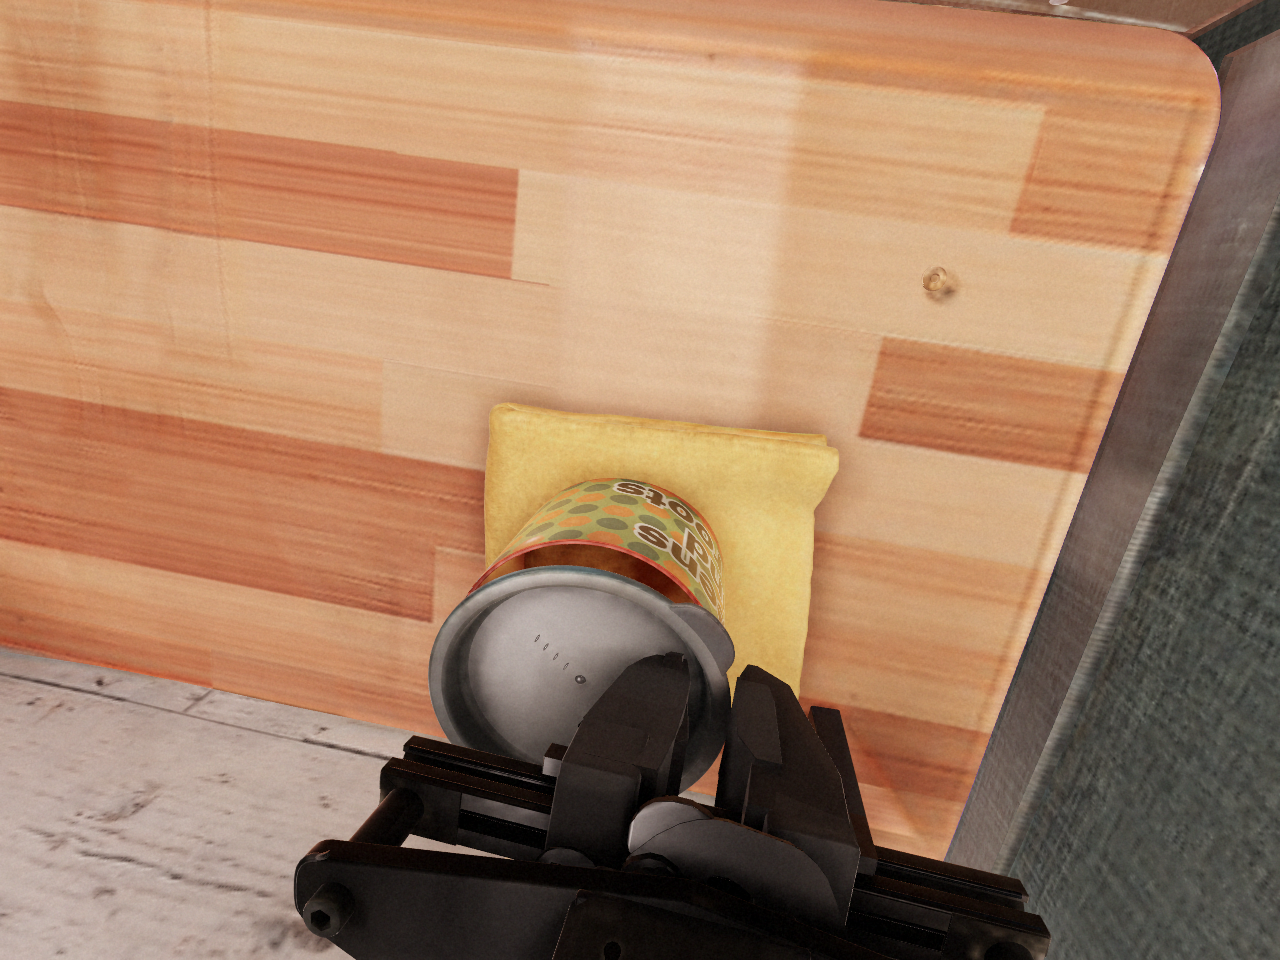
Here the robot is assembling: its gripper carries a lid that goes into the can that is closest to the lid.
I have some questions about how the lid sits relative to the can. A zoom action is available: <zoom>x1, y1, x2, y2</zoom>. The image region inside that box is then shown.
<zoom>370, 400, 840, 870</zoom>
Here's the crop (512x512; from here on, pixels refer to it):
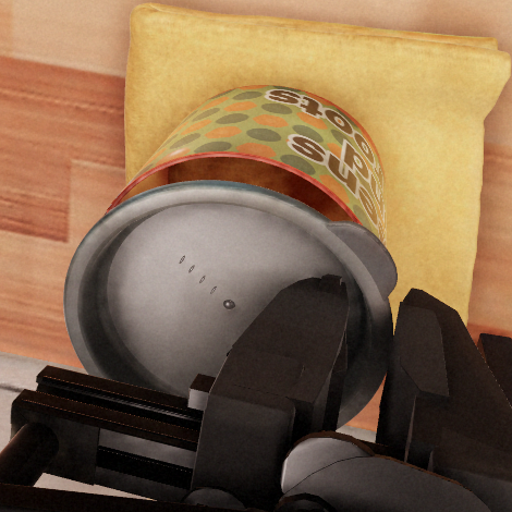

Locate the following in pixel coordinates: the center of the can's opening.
(233, 292)

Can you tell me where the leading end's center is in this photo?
(230, 308)

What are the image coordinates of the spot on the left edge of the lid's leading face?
(102, 264)

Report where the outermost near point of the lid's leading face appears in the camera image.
(271, 200)

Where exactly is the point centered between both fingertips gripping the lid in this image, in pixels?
(365, 338)

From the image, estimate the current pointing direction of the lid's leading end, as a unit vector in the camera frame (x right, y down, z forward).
[0.11, -0.37, 0.92]

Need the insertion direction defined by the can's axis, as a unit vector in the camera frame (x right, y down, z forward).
[0.13, -0.28, 0.95]

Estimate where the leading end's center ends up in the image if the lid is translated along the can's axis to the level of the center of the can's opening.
(234, 299)

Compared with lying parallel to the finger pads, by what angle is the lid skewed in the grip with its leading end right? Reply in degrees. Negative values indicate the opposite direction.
-4.6

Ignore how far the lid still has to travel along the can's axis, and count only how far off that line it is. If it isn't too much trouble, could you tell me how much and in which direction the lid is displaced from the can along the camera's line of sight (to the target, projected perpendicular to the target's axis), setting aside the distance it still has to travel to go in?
2 mm away from the camera

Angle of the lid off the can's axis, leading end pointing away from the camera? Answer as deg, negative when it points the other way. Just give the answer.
-4.7

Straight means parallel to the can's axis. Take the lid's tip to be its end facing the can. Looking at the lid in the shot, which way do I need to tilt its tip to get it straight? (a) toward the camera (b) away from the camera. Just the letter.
b
